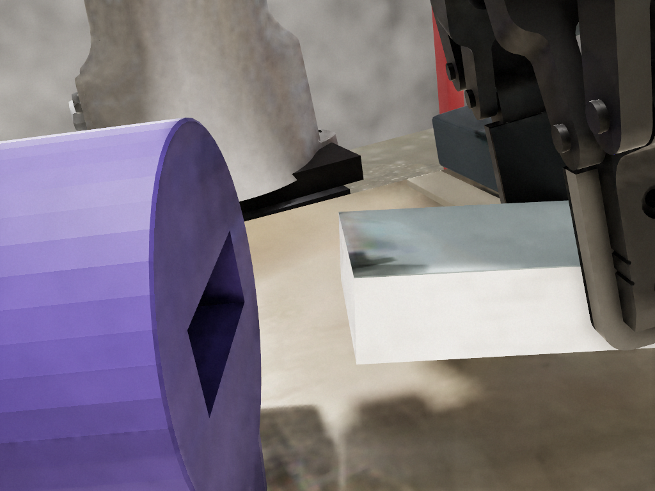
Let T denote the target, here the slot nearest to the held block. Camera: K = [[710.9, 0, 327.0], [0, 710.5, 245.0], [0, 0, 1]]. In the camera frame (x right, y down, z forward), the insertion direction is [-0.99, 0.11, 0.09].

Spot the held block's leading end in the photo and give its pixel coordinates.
(346, 278)
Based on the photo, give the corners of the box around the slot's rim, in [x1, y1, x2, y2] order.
[187, 230, 244, 418]
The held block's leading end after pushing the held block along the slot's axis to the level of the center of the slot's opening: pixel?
(206, 293)
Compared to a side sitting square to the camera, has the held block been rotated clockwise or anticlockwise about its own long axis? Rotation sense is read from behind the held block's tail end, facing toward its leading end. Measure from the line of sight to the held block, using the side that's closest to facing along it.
anticlockwise
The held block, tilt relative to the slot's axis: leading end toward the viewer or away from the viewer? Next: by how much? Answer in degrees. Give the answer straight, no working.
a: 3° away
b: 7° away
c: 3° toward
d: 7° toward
d
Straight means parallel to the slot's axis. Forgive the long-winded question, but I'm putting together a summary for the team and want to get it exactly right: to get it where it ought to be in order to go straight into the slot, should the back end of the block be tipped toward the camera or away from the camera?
Toward
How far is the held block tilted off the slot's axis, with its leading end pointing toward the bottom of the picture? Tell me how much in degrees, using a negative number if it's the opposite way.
-3
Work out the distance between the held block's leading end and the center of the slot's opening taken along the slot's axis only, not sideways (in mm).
33.4 mm
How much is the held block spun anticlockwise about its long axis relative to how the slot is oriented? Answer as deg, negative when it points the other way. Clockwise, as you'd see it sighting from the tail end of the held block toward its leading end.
-6
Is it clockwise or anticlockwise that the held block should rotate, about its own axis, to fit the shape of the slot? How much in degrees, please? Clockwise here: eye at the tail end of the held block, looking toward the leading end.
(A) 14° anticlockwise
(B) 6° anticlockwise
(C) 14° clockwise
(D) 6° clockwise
B
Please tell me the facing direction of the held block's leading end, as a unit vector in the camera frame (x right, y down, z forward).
[-1.00, 0.05, -0.03]
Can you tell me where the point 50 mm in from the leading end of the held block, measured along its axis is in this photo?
(559, 267)
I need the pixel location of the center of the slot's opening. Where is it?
(220, 313)
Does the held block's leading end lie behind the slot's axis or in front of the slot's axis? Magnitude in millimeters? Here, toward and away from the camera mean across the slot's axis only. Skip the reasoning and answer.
in front, 12.0 mm
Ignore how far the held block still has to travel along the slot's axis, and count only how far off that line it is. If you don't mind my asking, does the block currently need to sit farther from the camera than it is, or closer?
farther
